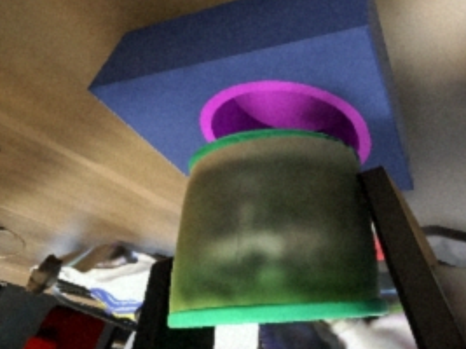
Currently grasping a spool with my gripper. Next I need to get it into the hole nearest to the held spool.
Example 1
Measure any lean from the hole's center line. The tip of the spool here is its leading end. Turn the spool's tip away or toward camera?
away
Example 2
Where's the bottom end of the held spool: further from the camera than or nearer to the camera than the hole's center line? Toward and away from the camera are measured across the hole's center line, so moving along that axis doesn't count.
Nearer
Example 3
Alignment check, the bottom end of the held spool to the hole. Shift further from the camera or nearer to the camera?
Further
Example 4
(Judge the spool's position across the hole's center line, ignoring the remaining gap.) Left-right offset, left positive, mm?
1.4 mm
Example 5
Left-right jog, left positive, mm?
-1.4 mm
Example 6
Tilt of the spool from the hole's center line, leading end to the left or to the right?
Left
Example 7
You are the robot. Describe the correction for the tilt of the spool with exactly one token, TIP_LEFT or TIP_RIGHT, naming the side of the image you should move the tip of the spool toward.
TIP_RIGHT
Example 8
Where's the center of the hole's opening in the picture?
(285, 141)
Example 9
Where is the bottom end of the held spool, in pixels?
(276, 170)
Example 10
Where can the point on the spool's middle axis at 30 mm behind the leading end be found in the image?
(280, 290)
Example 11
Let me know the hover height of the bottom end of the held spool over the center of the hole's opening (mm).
16.0 mm
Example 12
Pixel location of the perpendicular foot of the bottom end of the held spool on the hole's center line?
(278, 185)
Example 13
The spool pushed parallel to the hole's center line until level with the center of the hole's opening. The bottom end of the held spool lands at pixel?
(283, 125)
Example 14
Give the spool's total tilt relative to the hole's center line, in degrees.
11.5°
